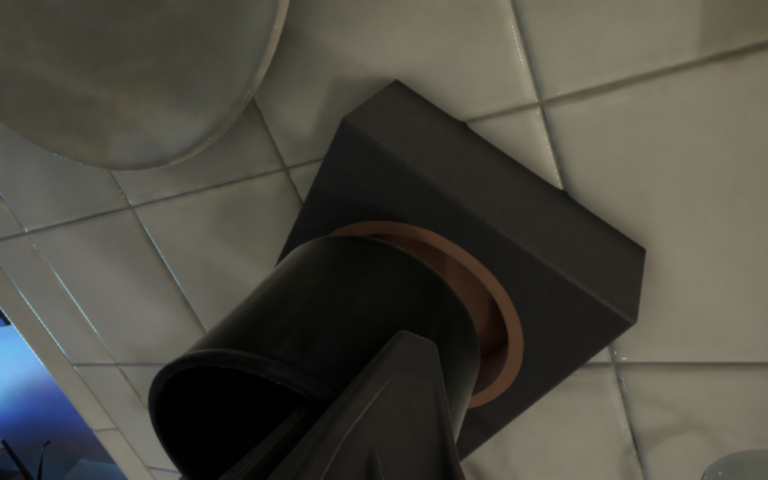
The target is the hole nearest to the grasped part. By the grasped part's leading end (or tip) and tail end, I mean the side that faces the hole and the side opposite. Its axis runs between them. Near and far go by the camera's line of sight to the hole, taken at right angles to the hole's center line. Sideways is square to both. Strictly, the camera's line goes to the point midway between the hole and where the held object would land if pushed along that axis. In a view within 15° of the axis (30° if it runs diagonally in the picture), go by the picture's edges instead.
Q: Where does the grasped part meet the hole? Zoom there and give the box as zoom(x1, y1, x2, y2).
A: zoom(210, 50, 640, 480)
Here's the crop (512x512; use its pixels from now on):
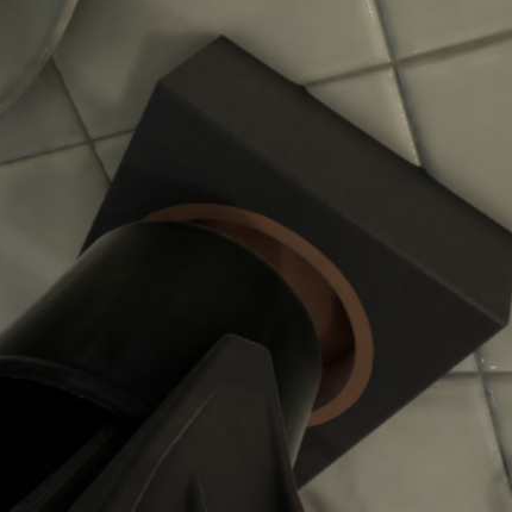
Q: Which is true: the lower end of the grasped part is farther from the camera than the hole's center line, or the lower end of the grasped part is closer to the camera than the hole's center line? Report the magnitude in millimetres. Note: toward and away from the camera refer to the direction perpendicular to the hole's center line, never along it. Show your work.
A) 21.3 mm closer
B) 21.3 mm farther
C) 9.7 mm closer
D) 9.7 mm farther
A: Leading end at (198, 324), hole at (232, 325)
Gap along the axis ≈ 15.9 mm
Pushed straight in, it lands at (221, 290)
Its miss has a component of 23.3 px closer to the camera
Scale that way ≈ 2.39 px/mm
Offset = 23.3 / 2.39 = 9.7 mm
Answer: C
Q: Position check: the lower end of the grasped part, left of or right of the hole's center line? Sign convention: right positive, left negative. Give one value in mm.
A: -8.3
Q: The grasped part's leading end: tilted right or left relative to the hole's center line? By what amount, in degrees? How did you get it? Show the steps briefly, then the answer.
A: Leading end at (198, 324)
30 mm back along its center line: (147, 402)
If it were straight, that would be at (145, 401)
The difference has a component of 2.8 px right
At about 4.2 px/mm, that's 2.8 / 4.2 = 0.7 mm
Its tail end leans asin(0.7 / 30) = 1° that way, so its leading end points left
Answer: 1° left
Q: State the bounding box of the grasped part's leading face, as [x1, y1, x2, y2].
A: [91, 217, 319, 416]
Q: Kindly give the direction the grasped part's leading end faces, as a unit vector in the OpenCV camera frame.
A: [0.39, -0.51, 0.76]
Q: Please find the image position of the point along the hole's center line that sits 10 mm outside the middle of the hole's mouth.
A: (219, 347)
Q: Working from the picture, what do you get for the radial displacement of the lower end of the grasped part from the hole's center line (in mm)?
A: 12.8
